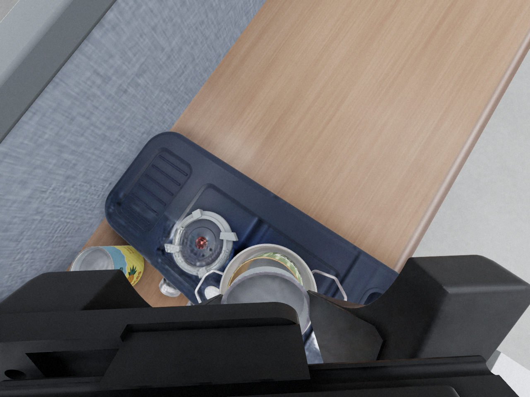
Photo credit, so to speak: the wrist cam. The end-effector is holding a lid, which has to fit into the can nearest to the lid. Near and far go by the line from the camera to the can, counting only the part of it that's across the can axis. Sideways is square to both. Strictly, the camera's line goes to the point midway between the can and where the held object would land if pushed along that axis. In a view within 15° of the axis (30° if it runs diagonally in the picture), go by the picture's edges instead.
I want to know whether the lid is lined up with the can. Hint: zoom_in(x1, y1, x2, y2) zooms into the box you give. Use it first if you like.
zoom_in(150, 190, 320, 360)
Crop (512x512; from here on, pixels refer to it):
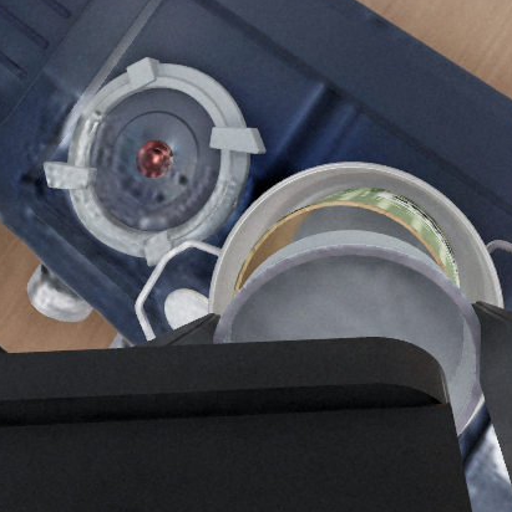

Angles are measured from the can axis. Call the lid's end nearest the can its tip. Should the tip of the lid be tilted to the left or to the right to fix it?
The tip should be tilted to the right.

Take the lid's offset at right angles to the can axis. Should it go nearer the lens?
No

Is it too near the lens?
Yes

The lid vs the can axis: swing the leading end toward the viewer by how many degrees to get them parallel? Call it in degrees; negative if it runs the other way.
-15

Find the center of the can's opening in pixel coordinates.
(342, 321)

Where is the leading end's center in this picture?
(347, 337)

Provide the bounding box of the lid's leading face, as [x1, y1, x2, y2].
[228, 229, 466, 436]

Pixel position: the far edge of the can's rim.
(285, 424)

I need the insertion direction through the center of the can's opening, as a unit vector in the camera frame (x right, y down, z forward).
[0.16, 0.19, 0.97]

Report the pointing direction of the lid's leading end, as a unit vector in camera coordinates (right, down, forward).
[-0.03, -0.20, 0.98]

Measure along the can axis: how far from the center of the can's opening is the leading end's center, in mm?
14.2 mm

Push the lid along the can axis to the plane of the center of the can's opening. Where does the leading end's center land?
(356, 320)

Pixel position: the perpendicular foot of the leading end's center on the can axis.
(332, 337)
